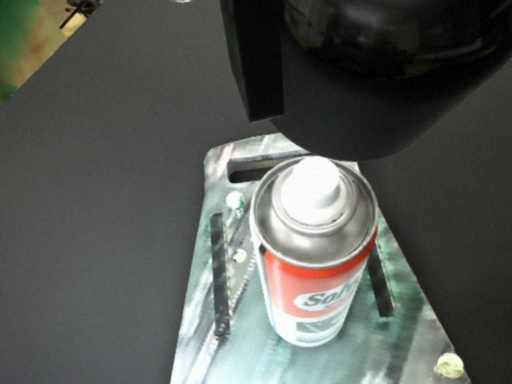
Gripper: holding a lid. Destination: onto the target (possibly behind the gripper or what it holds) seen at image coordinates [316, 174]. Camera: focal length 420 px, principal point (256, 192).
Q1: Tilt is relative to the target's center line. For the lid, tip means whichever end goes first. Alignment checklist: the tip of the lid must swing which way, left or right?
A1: right
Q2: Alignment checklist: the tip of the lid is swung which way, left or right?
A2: left
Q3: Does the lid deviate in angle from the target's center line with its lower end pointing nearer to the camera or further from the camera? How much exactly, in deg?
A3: Further, 18.4 degrees
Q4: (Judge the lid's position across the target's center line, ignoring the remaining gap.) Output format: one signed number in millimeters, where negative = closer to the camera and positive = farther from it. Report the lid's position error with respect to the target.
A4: 5.8
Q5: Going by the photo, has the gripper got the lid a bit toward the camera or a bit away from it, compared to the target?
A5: A bit away from the camera, 5.8 mm.
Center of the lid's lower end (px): (350, 65)
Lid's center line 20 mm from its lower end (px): (371, 19)
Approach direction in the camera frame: [0.08, 0.51, 0.85]
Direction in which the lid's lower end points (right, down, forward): [-0.01, 0.20, 0.98]
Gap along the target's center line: 44.6 mm
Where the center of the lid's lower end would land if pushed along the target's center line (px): (335, 162)
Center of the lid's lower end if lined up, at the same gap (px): (323, 79)
